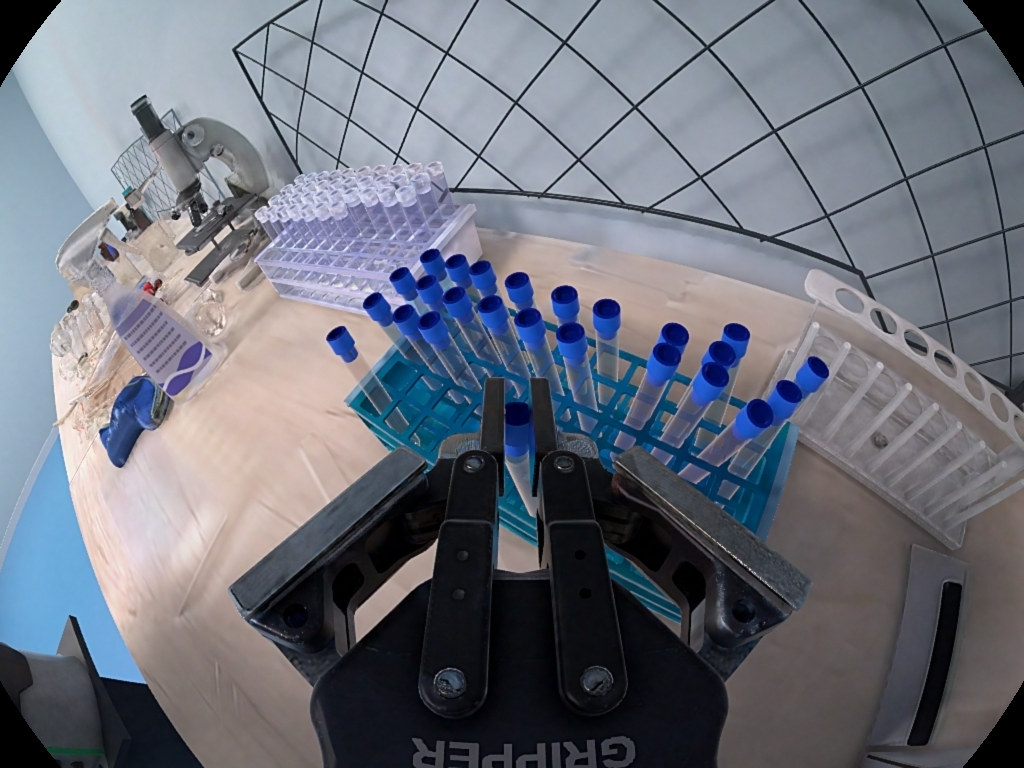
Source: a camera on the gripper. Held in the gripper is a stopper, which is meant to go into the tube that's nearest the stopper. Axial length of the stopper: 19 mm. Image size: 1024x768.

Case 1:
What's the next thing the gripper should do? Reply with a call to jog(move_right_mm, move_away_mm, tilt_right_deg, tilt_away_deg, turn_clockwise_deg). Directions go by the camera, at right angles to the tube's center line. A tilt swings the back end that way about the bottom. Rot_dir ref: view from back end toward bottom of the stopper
jog(-0.4, 0.5, -14, -14, 0)
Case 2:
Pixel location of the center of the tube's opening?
[516, 452]
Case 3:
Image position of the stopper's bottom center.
[516, 448]
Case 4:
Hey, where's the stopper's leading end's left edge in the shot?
[503, 451]
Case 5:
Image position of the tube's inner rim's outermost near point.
[520, 462]
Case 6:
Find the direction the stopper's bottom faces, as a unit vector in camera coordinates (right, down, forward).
[0.00, 0.79, 0.61]
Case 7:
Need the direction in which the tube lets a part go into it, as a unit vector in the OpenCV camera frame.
[0.17, 0.56, 0.81]
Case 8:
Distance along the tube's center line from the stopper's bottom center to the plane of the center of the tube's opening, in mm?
3.9 mm
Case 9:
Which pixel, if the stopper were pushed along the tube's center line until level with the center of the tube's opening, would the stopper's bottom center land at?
[517, 453]
